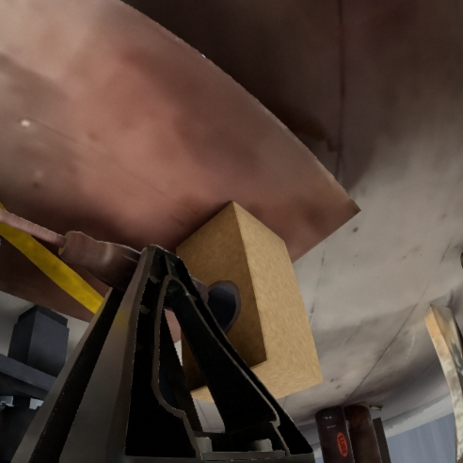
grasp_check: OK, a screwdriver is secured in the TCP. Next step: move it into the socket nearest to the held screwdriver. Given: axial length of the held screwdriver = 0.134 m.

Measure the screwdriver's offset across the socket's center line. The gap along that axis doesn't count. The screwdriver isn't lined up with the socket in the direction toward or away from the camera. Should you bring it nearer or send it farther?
Nearer
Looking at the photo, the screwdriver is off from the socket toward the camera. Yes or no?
No
